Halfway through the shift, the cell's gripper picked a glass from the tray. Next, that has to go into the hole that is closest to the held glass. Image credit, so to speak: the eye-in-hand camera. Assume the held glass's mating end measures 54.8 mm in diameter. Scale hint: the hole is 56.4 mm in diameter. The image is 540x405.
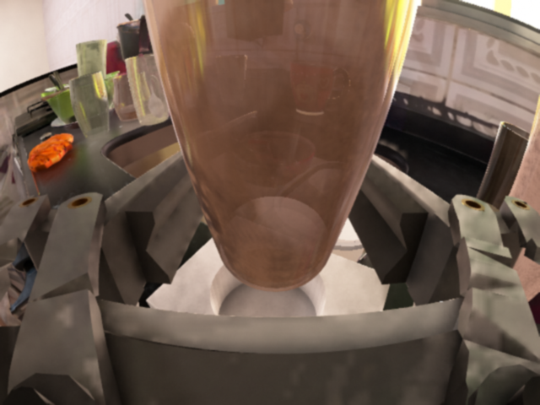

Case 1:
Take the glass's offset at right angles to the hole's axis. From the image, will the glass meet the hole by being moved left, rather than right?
Yes
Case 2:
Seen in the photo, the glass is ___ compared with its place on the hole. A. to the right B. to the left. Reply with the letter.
A
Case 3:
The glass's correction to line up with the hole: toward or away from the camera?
Toward
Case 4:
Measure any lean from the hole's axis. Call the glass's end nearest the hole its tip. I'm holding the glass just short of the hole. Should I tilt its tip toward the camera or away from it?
Toward the camera.
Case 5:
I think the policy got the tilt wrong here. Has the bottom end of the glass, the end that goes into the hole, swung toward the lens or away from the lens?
away
